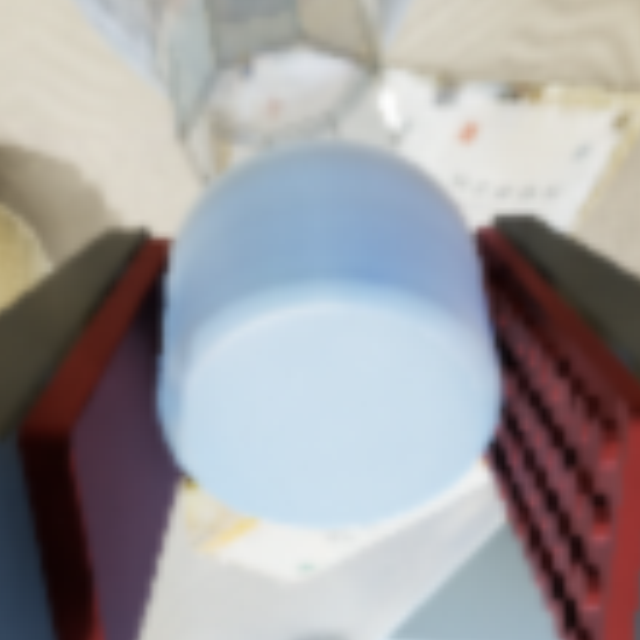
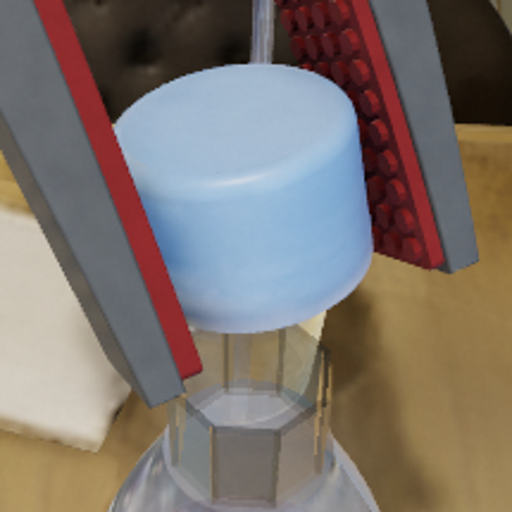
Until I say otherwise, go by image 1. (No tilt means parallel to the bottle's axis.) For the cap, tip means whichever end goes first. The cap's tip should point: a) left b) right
a
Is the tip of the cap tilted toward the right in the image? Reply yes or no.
yes
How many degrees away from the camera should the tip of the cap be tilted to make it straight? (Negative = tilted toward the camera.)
-8.5°
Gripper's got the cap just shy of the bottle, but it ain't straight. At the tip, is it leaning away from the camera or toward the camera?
Away
